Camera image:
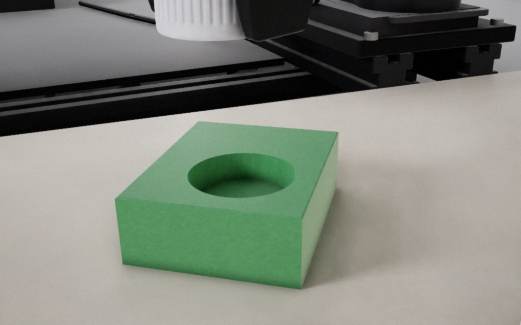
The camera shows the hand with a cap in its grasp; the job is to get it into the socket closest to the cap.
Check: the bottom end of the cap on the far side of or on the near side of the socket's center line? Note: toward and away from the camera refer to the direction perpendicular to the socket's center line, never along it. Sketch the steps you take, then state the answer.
Leading end at (216,27), socket at (241,173)
Gap along the axis ≈ 52.4 mm
Pushed straight in, it lands at (223,184)
Its miss has a component of 10.0 px to the near side
Scale that way ≈ 1.22 px/mm
Offset = 10.0 / 1.22 = 8.2 mm
So: Near side
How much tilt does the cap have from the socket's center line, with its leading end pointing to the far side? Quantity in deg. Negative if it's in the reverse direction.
2
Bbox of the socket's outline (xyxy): [187, 153, 295, 197]
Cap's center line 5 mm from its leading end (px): (215,10)
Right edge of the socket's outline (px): (295,171)
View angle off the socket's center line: 66 degrees
